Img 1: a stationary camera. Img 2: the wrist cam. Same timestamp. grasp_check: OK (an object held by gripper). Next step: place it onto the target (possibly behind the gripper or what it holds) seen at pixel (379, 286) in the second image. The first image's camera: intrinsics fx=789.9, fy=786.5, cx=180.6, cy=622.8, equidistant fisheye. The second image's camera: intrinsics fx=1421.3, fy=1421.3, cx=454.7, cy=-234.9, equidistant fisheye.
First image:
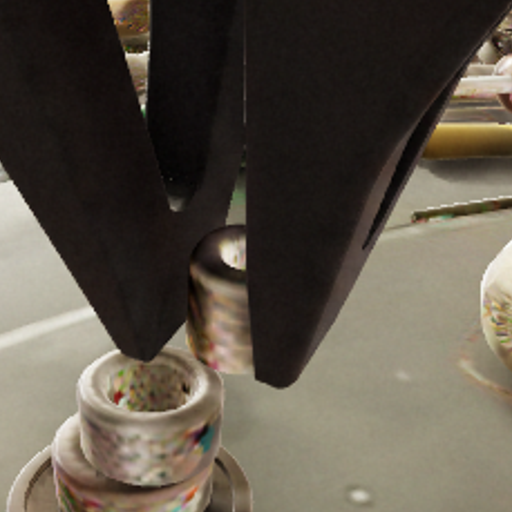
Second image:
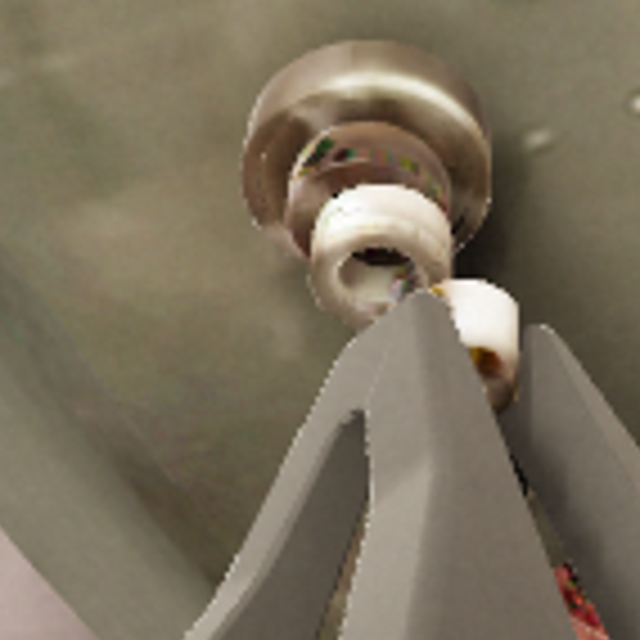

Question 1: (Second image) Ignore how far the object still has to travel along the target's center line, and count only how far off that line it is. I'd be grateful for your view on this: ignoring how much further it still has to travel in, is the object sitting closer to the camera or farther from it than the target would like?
closer
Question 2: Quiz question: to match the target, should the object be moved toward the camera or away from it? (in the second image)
Away from it
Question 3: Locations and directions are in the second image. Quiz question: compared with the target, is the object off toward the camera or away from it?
Toward it
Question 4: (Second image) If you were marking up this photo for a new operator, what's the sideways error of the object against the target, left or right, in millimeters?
Right, 9.5 mm
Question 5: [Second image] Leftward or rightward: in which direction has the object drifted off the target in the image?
Rightward
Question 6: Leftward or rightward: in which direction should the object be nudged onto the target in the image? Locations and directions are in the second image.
Leftward
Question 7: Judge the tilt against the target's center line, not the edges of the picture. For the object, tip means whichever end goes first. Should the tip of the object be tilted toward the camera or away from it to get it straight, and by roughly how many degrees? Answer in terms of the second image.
Away from the camera, 10°
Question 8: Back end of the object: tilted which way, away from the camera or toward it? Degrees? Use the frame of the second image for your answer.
Away from the camera, 10°
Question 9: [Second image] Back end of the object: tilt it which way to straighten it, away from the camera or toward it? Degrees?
Toward the camera, 10°
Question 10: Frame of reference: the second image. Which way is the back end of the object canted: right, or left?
It's canted left.
